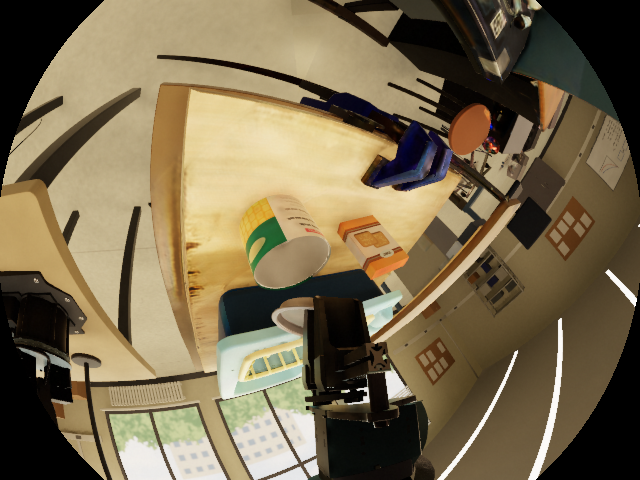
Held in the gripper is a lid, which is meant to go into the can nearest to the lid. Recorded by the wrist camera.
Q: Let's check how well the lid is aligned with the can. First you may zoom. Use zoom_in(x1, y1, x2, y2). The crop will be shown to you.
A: zoom_in(230, 180, 430, 380)
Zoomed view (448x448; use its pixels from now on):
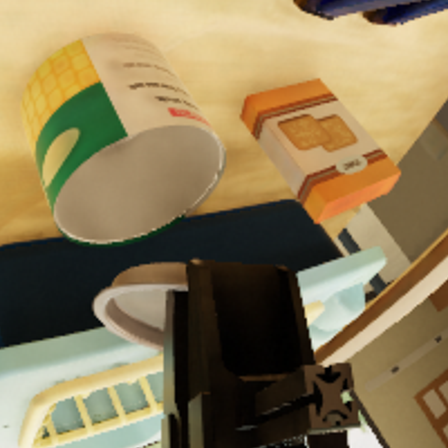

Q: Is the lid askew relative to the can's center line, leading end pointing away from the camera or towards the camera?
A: Away

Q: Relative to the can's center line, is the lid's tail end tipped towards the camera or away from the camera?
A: Towards

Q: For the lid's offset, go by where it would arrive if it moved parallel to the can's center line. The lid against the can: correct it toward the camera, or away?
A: toward the camera

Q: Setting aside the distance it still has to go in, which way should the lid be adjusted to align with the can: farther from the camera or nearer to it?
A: Nearer

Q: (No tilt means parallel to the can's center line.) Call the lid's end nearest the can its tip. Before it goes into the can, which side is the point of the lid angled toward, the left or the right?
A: It's angled toward the right.

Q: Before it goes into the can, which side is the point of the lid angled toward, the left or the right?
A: It's angled toward the right.

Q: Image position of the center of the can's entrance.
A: [141, 189]

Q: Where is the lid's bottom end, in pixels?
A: [200, 304]

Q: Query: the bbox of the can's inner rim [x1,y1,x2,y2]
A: [56, 123, 221, 241]

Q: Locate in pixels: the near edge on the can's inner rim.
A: [116, 138]

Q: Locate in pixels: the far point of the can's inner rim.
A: [160, 226]

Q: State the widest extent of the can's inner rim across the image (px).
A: 176

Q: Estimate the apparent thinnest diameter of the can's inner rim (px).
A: 97

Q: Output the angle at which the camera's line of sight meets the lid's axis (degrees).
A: 67.3

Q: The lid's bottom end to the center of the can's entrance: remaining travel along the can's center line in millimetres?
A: 46 mm

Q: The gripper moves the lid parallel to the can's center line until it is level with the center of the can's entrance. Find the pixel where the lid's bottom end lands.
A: [145, 196]

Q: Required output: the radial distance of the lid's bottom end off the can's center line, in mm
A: 5
